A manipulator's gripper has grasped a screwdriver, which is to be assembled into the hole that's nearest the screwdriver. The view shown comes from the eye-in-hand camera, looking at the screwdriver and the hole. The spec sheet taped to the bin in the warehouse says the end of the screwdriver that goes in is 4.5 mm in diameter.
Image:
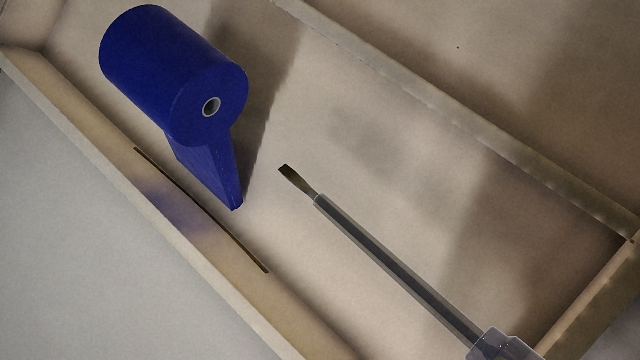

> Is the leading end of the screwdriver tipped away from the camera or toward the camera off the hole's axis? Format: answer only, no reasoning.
Away
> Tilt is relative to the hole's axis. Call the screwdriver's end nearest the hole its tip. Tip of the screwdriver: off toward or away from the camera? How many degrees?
Away, 2°
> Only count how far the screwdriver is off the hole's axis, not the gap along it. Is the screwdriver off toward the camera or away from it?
away
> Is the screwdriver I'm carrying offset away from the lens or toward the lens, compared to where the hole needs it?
It's offset away from the lens.
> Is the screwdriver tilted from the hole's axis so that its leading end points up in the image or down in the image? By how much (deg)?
Up, 1 degree
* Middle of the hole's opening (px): (211, 107)
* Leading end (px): (281, 166)
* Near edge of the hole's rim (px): (206, 103)
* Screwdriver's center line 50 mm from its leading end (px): (422, 291)
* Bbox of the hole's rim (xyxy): [203, 98, 218, 115]
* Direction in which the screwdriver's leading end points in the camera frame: [-0.69, -0.60, 0.42]
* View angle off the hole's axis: 53 degrees
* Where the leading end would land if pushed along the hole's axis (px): (222, 116)
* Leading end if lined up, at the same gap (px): (272, 158)
